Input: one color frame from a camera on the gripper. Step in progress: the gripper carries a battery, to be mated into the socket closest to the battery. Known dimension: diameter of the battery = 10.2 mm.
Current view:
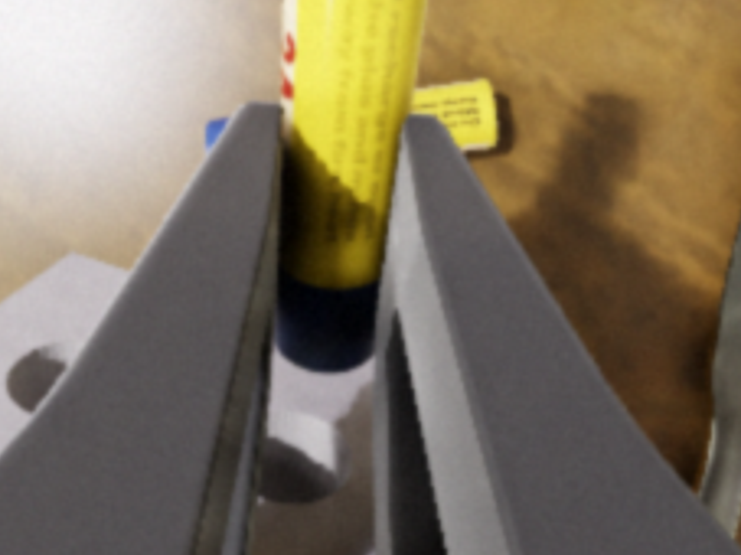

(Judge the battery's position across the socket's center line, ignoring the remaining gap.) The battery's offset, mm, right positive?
1.7 mm

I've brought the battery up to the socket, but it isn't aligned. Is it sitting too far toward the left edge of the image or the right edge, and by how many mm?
The right edge, 1.7 mm

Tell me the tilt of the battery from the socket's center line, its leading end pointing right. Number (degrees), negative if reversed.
3.9

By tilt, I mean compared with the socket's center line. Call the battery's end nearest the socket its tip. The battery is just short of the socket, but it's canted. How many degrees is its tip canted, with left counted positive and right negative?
-3.9°

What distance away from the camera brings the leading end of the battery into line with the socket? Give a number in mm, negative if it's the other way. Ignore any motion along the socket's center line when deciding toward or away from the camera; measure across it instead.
-0.4

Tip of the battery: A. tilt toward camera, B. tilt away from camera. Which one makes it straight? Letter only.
A

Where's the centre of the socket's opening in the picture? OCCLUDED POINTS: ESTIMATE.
(290, 454)

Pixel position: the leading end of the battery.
(325, 346)

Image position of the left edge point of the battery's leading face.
(272, 340)

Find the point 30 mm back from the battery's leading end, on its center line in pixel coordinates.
(352, 43)

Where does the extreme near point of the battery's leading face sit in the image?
(319, 383)

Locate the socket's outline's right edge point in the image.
(352, 464)

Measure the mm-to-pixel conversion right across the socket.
9.5

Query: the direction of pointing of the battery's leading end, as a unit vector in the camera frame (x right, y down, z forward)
[-0.10, 0.80, 0.59]

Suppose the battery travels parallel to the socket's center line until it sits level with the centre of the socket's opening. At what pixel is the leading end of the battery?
(306, 454)

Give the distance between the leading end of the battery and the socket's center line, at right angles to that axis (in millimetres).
1.7 mm
